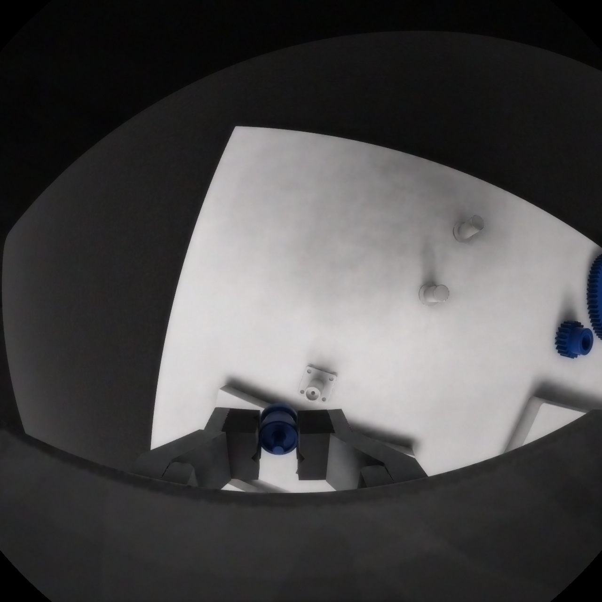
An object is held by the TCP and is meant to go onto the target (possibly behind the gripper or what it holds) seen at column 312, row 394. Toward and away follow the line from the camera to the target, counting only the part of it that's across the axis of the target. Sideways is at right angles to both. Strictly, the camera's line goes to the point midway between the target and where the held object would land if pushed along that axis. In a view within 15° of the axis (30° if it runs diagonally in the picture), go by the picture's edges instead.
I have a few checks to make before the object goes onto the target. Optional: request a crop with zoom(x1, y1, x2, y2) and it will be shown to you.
zoom(210, 330, 340, 460)
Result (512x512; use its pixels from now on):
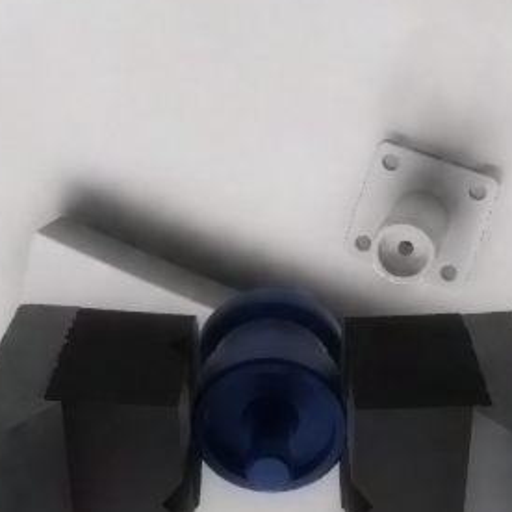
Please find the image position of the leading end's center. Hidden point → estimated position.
[271, 354]
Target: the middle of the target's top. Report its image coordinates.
[402, 253]
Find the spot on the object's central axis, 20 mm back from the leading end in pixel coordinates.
[269, 458]
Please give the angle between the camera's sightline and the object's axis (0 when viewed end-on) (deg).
25°
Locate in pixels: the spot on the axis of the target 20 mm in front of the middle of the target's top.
[372, 314]
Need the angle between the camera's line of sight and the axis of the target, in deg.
21°
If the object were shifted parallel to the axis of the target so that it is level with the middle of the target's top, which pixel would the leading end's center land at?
[344, 248]
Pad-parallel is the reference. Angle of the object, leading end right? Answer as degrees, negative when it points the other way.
0
